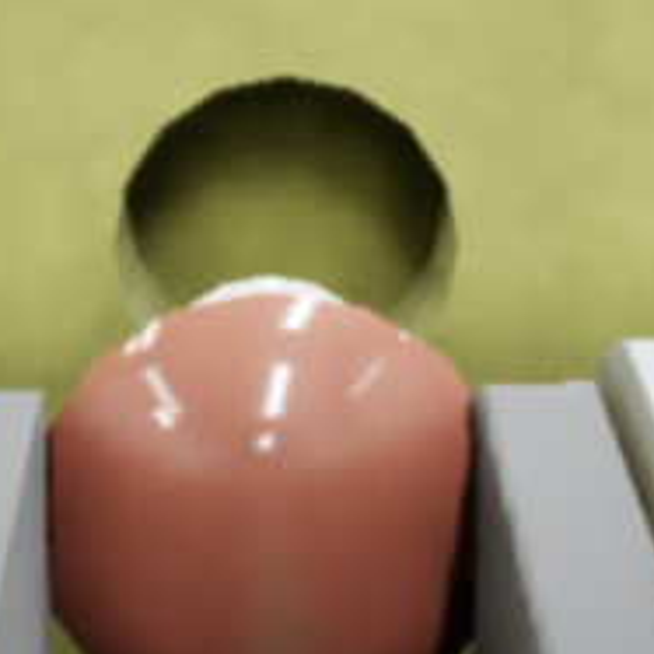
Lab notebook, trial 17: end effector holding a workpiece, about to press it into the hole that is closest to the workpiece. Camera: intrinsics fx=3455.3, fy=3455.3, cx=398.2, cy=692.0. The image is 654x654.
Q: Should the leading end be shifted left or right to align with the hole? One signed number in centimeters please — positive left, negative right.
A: -0.1
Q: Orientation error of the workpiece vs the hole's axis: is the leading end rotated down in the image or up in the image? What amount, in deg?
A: 6° up
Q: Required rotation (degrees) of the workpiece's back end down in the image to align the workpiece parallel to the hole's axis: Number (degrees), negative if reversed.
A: -6
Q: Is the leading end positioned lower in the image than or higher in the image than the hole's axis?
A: Lower
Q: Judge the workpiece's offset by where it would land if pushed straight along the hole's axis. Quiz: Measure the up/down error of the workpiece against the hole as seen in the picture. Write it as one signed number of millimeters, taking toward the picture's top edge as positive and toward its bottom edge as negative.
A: -3 mm
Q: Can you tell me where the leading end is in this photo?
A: (270, 390)
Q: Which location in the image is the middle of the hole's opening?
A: (286, 248)
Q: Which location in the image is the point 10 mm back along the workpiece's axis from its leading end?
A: (272, 536)
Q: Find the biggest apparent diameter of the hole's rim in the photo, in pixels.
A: 345
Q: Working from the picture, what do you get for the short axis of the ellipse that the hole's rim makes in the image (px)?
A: 330
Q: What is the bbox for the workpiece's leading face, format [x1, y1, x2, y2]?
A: [149, 276, 390, 501]
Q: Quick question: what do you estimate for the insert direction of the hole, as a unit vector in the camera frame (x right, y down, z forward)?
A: [-0.03, -0.36, 0.93]
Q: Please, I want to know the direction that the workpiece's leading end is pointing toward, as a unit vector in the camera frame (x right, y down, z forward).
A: [-0.04, -0.45, 0.89]
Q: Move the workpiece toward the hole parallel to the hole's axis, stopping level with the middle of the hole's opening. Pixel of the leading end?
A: (270, 338)
